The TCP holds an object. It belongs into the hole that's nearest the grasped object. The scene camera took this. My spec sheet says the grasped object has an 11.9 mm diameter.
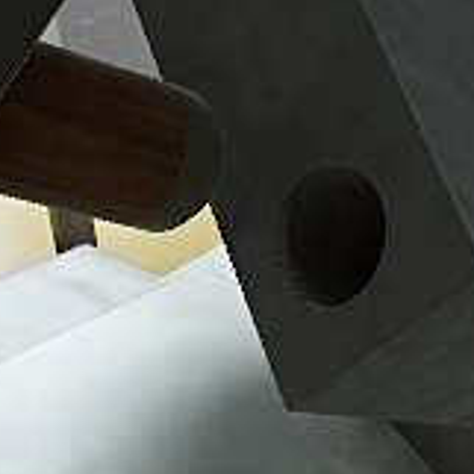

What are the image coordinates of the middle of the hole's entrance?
(327,236)
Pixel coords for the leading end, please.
(182,164)
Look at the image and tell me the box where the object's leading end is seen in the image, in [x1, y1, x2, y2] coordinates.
[132, 97, 234, 232]
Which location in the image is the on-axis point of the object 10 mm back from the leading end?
(95,139)
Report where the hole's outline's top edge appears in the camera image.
(343,165)
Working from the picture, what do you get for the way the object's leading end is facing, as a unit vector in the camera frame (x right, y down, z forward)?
[0.67, 0.17, 0.72]
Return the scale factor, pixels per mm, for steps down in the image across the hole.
11.3
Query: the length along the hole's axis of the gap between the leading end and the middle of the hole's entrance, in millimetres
16.8
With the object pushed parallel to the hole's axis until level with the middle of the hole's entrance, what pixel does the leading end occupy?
(313,195)
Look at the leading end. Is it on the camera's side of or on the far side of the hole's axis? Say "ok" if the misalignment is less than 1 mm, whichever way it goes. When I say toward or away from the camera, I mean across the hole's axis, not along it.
far side
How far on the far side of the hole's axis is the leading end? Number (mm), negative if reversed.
2.6
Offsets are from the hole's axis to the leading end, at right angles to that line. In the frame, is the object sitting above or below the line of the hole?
Above
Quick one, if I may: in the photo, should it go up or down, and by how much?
Down, 3.2 mm
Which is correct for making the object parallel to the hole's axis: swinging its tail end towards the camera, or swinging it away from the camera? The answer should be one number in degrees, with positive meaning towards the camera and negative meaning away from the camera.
-2
